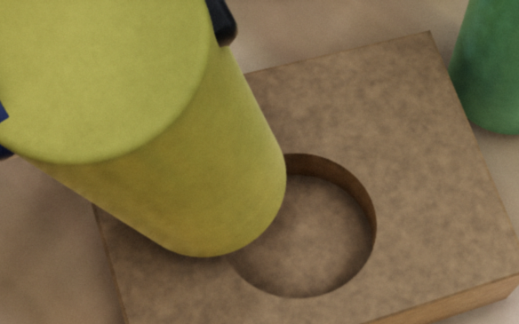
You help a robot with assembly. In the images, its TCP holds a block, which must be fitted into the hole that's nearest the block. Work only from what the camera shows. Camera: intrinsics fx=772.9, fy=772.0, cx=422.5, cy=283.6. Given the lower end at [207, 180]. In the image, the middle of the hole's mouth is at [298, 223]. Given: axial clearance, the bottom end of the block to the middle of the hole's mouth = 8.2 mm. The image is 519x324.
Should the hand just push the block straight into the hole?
No. Swing the block's upper end 9° to the right and 7° away from the viewer, pivoting on its lower end. Move the block 20 mm to the right and 11 mm toward the viewer. Then guide it straight in.
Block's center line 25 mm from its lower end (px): [176, 146]
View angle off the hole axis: 22°
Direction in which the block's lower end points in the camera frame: [-0.01, 0.15, 0.99]
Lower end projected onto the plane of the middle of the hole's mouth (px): [211, 194]
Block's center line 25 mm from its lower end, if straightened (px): [194, 130]
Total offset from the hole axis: 23 mm
